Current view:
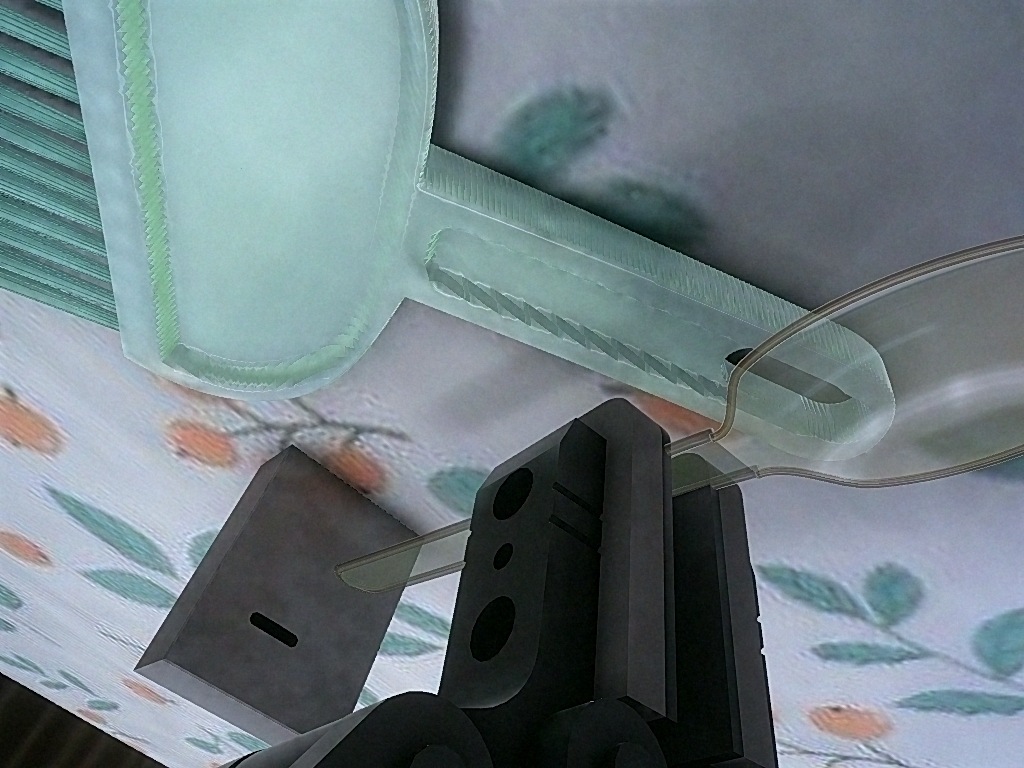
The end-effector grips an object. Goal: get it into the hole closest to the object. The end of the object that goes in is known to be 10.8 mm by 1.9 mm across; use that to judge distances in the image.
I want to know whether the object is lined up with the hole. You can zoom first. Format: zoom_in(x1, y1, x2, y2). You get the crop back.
zoom_in(170, 438, 500, 768)
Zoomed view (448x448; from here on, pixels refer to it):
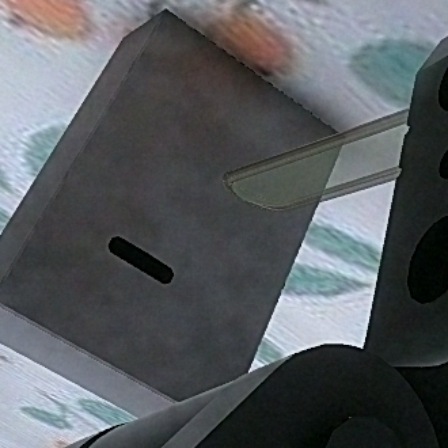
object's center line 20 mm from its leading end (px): (323,168)
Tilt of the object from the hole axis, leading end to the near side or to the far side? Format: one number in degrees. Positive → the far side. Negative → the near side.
0
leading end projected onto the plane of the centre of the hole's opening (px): (144,235)
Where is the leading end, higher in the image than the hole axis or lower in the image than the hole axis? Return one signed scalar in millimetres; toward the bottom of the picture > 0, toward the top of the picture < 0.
-3.4
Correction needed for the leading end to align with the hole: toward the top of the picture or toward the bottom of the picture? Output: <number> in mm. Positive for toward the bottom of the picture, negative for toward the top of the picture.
3.4
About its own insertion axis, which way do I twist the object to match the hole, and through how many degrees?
Clockwise, through 6 degrees.
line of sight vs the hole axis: 26 deg
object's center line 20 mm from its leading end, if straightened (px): (323,165)
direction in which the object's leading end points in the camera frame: [-0.65, 0.35, 0.68]
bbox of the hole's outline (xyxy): [108, 236, 173, 284]
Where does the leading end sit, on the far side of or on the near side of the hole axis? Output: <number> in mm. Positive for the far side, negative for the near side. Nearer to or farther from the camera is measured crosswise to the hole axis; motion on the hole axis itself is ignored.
1.6
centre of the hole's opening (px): (141,260)
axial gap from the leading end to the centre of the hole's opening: 30.3 mm
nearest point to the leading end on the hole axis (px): (240,224)
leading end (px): (242,197)
